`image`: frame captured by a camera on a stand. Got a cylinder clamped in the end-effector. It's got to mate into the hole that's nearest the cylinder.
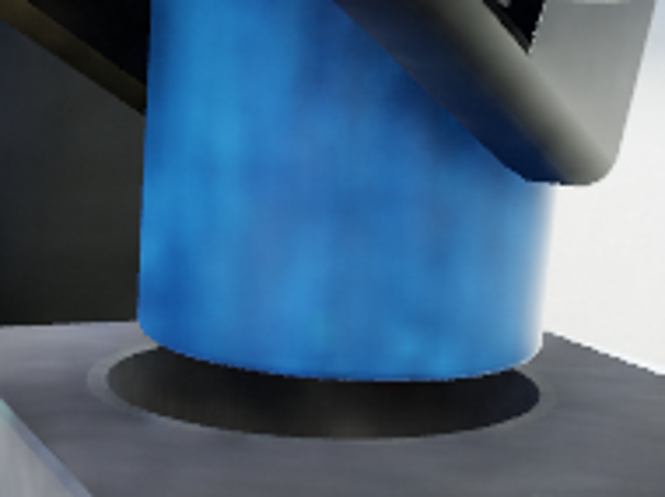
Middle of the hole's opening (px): (327, 379)
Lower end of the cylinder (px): (342, 336)
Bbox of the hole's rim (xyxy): [105, 334, 540, 439]
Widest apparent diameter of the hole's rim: 435 px
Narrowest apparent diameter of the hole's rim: 104 px
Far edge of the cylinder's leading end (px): (343, 299)
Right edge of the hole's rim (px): (539, 389)
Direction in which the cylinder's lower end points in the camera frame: [-0.08, 0.98, 0.16]
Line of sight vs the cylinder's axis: 78°
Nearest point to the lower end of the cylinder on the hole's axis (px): (329, 340)
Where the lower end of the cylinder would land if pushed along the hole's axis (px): (340, 375)
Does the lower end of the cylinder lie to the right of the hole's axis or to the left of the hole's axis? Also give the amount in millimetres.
1.0 mm right
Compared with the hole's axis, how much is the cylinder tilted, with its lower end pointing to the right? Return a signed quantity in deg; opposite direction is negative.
-1
